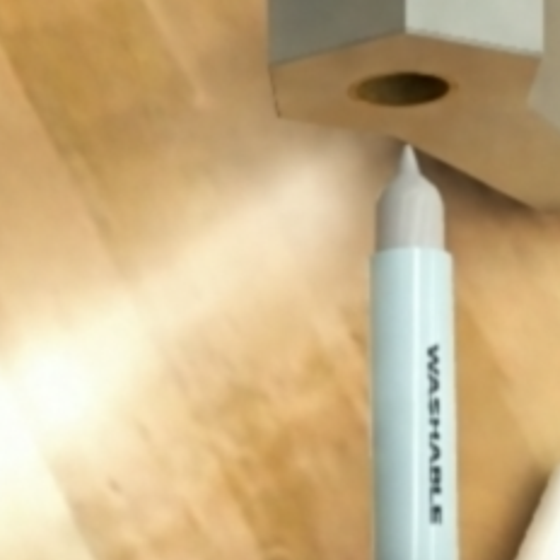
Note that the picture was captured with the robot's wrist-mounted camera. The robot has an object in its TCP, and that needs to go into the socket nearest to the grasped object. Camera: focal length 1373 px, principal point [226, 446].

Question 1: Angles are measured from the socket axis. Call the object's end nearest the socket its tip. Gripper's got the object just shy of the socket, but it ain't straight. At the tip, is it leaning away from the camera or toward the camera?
Away
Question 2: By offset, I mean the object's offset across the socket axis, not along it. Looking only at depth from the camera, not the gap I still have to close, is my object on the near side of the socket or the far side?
It's on the near side.
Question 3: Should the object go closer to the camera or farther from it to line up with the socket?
Farther
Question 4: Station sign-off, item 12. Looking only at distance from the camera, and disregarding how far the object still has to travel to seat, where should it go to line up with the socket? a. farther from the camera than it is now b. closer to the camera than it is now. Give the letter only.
a
